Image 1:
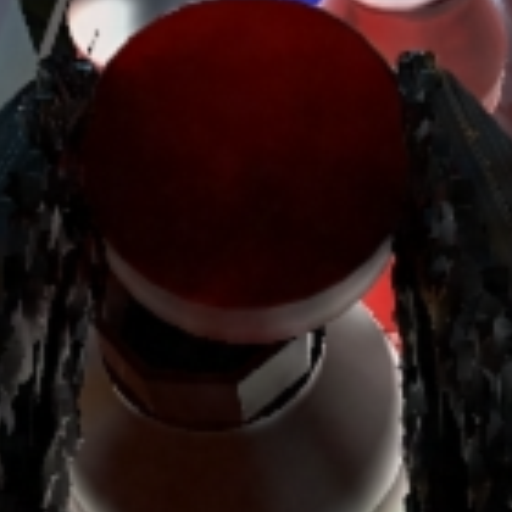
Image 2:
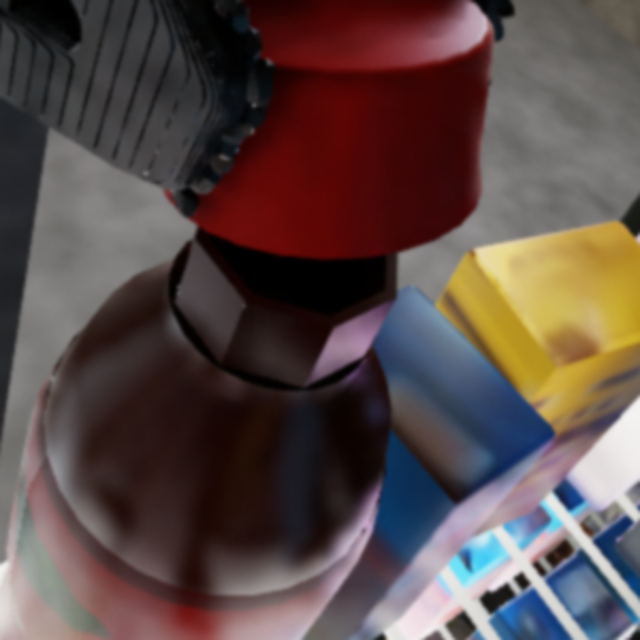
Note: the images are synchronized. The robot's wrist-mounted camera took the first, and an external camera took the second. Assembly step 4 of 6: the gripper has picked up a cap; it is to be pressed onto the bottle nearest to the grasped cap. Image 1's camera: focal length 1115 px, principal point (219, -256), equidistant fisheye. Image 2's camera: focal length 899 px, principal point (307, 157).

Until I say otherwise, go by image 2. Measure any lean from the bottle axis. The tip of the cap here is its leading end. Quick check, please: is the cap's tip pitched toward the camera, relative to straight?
Yes
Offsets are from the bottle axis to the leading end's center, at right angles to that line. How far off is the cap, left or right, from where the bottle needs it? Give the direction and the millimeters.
1 mm left
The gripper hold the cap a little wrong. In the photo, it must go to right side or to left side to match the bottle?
Right side
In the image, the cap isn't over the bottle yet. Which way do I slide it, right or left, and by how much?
Right, 1 mm
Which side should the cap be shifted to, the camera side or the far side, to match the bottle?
The far side, 7 mm.
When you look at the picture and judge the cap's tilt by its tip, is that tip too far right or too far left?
The tip is too far right.
